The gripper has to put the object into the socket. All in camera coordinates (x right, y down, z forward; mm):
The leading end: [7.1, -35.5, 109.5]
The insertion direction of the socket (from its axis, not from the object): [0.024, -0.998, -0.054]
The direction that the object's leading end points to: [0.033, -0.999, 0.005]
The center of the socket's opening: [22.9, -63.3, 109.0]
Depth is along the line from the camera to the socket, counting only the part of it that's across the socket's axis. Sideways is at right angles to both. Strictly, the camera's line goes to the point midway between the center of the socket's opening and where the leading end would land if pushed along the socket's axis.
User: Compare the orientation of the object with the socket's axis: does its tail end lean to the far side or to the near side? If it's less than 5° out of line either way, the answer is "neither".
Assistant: neither

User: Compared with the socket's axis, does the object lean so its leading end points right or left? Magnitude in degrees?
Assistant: 0°

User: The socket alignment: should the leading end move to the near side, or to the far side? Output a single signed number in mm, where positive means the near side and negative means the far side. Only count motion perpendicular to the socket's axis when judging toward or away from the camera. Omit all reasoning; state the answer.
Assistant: -2.8

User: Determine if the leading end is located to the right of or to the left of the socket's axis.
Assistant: Left
